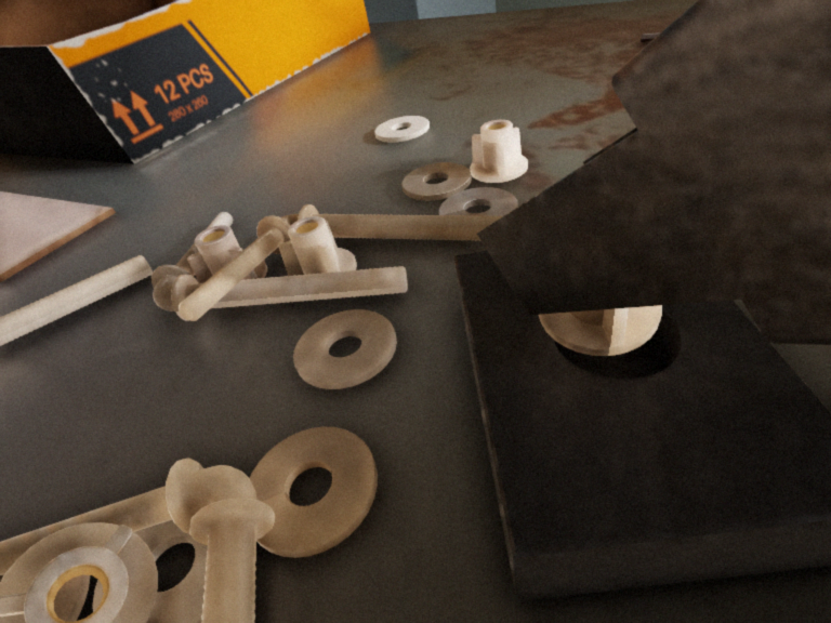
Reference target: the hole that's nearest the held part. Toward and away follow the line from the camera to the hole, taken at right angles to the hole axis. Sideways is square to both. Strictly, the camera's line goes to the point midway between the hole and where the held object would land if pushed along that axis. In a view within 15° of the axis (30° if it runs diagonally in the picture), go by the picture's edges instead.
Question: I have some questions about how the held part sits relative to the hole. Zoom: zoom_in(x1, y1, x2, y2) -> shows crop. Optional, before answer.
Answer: zoom_in(440, 190, 700, 450)
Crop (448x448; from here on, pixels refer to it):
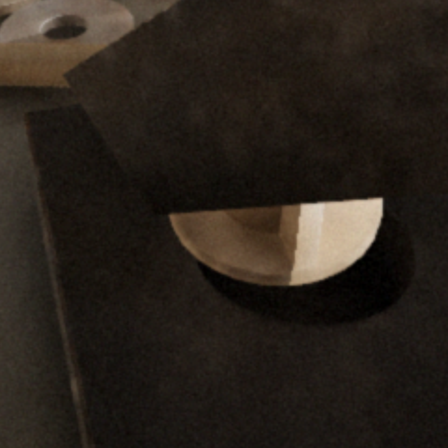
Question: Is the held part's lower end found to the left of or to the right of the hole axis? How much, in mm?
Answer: left, 3.9 mm
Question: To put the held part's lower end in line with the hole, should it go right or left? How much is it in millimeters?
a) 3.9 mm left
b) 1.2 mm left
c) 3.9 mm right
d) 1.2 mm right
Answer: c
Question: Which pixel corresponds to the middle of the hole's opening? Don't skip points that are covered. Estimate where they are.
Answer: (300, 246)
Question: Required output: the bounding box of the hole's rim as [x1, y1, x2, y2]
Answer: [193, 181, 415, 325]
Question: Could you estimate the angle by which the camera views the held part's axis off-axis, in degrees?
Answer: 39.5°
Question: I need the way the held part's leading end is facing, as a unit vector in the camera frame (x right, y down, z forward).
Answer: [0.21, 0.63, 0.75]
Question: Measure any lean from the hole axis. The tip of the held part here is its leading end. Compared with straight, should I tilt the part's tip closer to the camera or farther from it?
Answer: Closer to the camera.
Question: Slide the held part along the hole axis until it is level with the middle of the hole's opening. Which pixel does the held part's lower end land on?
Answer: (267, 230)
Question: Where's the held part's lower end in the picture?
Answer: (270, 205)
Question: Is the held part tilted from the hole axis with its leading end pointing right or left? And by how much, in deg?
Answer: left, 0.8°
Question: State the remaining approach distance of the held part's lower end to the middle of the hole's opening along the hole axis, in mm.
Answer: 4.1 mm
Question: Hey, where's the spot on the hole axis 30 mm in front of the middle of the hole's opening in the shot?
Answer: (331, 24)
